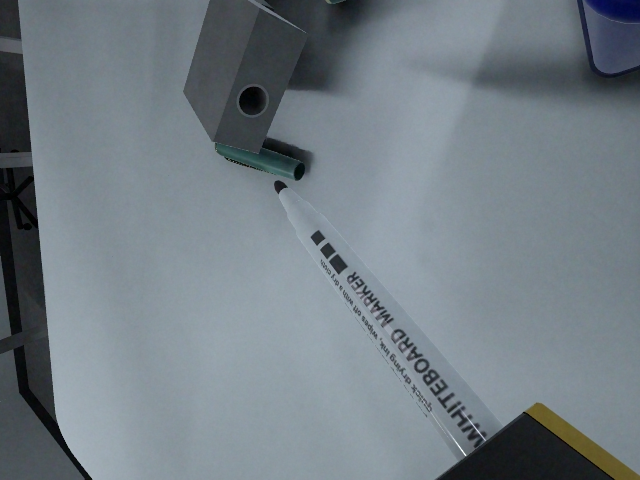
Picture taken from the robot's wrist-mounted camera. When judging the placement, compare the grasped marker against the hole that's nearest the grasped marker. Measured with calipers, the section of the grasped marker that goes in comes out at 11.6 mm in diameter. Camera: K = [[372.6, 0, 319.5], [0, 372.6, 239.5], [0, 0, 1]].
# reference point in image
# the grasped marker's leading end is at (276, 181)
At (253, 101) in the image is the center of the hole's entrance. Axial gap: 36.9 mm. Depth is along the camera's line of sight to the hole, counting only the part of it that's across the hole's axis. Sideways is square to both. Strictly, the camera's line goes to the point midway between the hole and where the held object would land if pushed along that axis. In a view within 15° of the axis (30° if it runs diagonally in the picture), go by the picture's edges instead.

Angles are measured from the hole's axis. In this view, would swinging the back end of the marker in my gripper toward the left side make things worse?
No
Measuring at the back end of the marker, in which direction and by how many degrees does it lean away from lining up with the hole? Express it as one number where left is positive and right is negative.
-1.6°
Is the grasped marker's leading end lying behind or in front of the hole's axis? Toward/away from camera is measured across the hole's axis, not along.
Behind
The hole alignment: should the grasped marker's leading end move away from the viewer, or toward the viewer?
Toward
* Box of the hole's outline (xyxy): [239, 86, 266, 115]
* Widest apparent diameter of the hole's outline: 29 px
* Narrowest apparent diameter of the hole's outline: 27 px
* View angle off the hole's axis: 28.4°
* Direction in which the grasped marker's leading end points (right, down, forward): [-0.48, -0.61, 0.63]
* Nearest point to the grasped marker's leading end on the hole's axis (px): (287, 140)
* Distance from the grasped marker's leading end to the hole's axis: 0.0173 m
